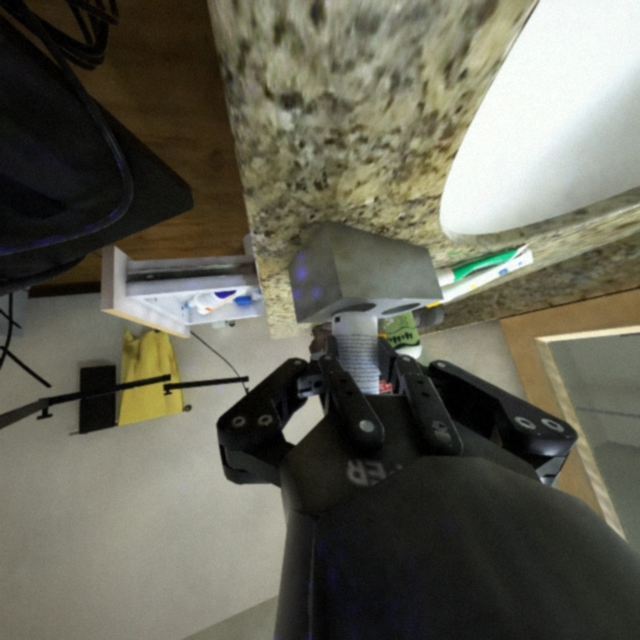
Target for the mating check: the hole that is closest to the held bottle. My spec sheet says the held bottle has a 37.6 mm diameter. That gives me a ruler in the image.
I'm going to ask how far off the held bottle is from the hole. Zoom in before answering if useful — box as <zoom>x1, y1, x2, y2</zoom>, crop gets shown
<zoom>300, 260, 430, 390</zoom>
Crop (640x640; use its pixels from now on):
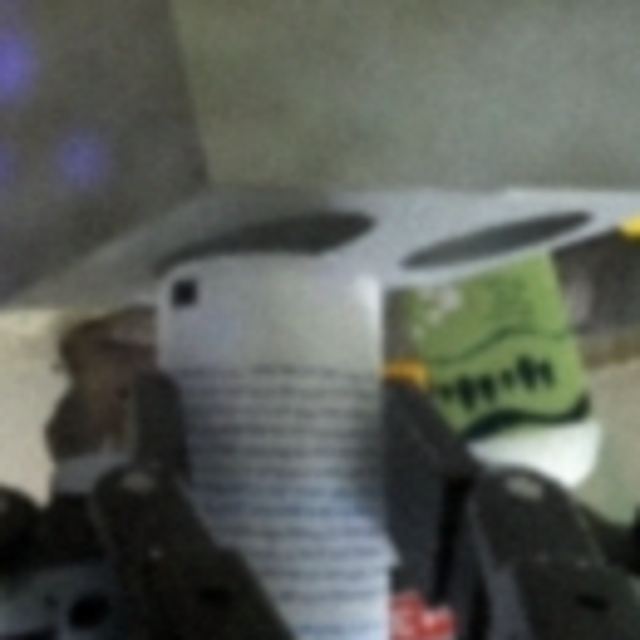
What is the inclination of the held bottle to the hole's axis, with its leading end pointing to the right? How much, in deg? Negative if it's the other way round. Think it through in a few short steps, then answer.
Leading end at (267,271)
30 mm back along its center line: (268,445)
If it were straight, that would be at (305,442)
The difference has a component of 37.2 px to the left
At about 5.99 px/mm, that's 37.2 / 5.99 = 6.2 mm
Its tail end leans asin(6.2 / 30) = 12° that way, so its leading end points to the right
Final answer: +12
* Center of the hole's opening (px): (261,249)
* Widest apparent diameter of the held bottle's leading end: 206 px
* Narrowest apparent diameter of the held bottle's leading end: 39 px
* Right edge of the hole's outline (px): (376,223)
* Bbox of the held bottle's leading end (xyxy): [165, 249, 372, 289]
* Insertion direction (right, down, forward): [-0.18, -0.96, 0.19]
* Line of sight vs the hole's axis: 78°
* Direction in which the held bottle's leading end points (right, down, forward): [0.02, -0.99, 0.17]
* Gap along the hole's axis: 4.6 mm
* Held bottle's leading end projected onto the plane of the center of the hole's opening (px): (261,246)
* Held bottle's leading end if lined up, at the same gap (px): (266,274)
